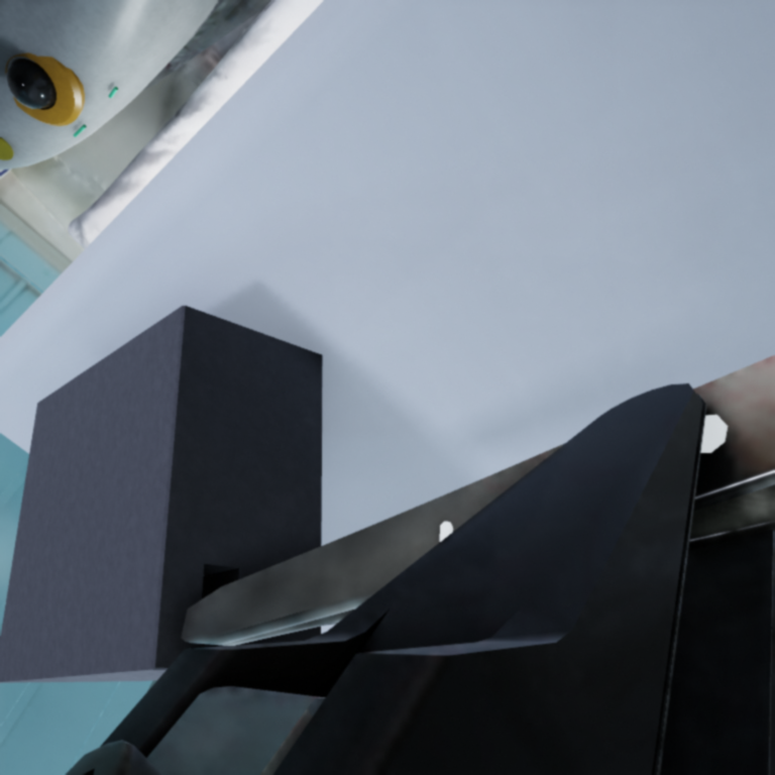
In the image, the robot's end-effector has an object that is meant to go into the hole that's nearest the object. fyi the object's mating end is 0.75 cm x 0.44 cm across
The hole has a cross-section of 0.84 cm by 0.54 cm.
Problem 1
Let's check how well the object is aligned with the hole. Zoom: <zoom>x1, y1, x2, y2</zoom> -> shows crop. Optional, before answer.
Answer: <zoom>60, 475, 360, 775</zoom>
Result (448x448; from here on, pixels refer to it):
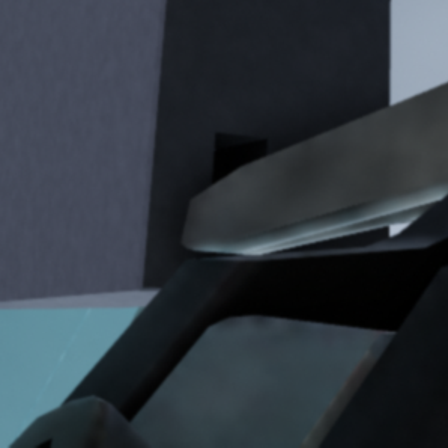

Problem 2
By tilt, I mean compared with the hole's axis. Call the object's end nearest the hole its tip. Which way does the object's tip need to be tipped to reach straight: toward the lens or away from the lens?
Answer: Away from the lens, by 5°.

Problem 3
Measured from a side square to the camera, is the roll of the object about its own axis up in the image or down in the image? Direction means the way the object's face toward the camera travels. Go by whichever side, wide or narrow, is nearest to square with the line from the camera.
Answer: Up

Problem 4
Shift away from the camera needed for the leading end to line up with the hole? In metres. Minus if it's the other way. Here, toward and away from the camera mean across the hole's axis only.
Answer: 0.005

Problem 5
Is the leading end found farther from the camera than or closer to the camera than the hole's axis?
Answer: Closer

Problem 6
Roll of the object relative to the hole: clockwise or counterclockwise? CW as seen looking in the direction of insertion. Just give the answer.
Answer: Clockwise

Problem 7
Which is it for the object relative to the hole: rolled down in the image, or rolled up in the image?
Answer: Up
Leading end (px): (197, 227)
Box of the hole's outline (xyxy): [209, 132, 267, 237]
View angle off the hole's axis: 34°
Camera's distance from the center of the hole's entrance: 10.2 cm
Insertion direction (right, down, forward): [-0.71, 0.29, 0.65]
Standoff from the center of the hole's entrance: 0.002 m
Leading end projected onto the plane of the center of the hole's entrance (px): (186, 229)
